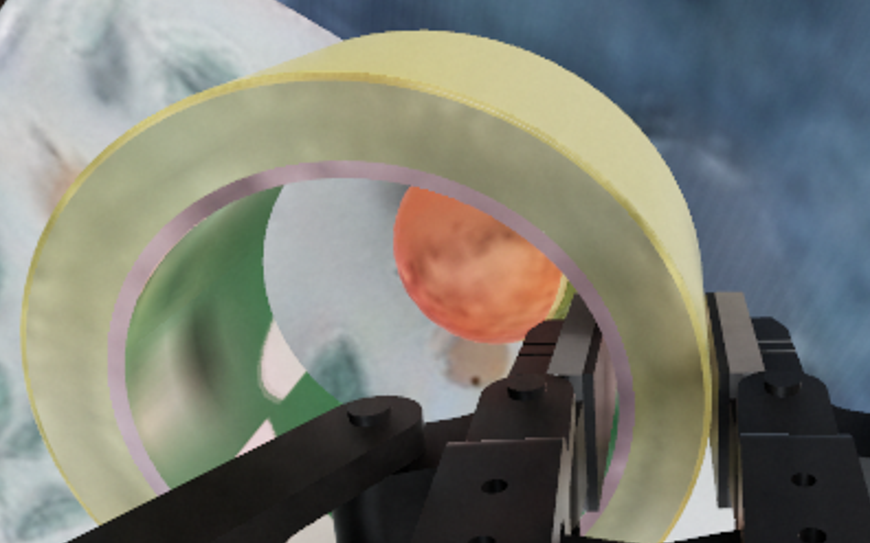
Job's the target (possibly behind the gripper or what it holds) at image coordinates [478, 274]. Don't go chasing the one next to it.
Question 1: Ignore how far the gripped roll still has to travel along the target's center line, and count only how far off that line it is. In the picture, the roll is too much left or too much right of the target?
Too much left
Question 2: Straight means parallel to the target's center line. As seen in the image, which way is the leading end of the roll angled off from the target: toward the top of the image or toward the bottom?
top
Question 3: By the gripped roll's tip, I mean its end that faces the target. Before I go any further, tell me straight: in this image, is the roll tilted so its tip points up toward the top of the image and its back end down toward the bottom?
Yes
